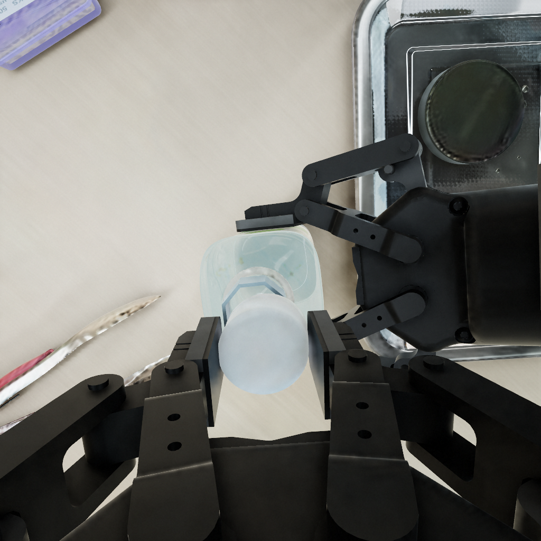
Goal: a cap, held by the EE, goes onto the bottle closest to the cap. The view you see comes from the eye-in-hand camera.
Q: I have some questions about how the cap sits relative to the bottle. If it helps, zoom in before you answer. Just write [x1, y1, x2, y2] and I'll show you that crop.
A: [190, 240, 360, 410]
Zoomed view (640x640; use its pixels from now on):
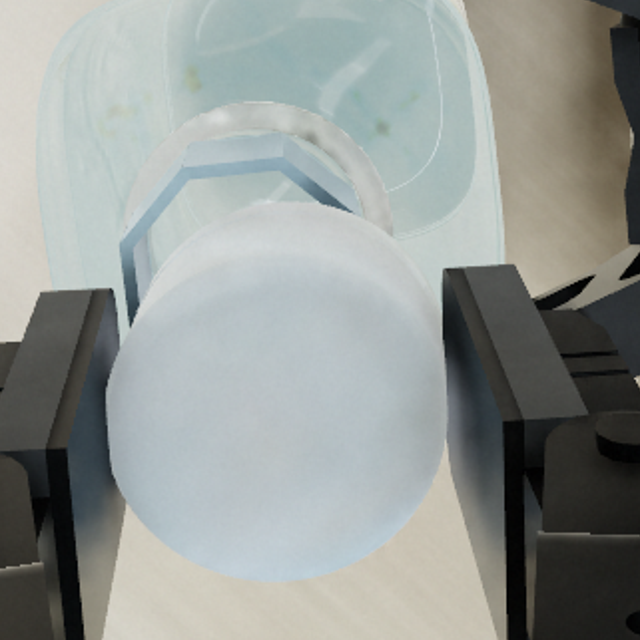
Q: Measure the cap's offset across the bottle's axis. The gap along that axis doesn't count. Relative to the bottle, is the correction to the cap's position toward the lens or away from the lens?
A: Toward the lens
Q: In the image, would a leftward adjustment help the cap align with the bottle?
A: Yes
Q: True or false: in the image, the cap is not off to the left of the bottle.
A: True
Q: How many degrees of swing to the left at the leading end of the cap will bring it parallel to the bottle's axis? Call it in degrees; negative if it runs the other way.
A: -1
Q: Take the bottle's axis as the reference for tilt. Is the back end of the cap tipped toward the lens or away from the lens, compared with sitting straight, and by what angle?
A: Away from the lens, 2°
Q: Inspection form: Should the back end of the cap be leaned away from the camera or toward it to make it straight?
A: The back end should be leaned 2° toward the camera.
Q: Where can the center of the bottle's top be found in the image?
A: (247, 280)
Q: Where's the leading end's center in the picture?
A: (289, 352)
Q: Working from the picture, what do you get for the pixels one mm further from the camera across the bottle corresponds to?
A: 9.2
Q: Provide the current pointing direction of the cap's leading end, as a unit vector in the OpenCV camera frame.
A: [-0.03, -0.18, 0.98]
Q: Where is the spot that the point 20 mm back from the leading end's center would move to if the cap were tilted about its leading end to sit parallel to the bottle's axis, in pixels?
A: (291, 416)
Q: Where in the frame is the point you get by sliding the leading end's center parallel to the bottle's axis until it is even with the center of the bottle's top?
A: (288, 337)
